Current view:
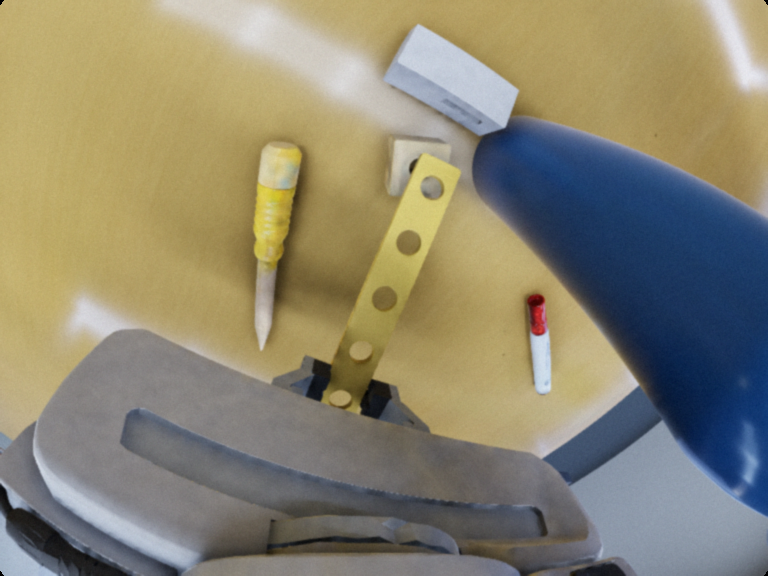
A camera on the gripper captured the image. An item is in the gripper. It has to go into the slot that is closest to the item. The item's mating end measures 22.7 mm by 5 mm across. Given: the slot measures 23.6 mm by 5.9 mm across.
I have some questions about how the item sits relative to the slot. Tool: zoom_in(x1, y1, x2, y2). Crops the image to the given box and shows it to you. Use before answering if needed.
zoom_in(320, 50, 560, 290)
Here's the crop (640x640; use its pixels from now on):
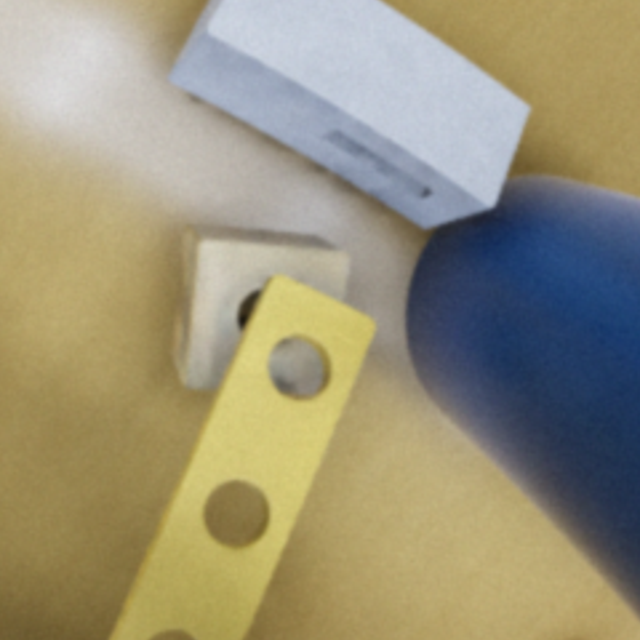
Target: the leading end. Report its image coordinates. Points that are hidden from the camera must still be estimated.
(325, 296)
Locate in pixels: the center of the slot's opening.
(379, 164)
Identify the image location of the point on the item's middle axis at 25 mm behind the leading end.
(275, 411)
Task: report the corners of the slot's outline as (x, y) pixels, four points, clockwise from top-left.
(321, 137), (335, 128), (435, 193), (419, 199)
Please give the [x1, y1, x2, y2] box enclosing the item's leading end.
[271, 267, 379, 325]
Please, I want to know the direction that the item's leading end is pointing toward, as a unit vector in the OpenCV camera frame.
[0.40, -0.91, -0.09]
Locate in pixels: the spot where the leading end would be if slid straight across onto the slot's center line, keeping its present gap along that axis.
(327, 286)
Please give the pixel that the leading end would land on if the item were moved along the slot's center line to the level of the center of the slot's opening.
(375, 178)
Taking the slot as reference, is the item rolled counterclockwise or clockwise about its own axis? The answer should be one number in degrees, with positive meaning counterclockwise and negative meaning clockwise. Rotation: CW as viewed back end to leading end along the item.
7
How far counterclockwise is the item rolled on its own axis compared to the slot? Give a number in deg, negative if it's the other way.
7
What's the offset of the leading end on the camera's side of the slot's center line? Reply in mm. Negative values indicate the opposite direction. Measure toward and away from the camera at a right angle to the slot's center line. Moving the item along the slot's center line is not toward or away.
-6.3
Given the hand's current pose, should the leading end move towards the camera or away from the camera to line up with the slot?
towards
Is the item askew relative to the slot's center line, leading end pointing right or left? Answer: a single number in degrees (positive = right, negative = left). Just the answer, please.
1
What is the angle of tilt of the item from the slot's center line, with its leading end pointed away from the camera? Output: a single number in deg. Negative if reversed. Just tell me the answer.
1
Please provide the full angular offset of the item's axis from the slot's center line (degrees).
1
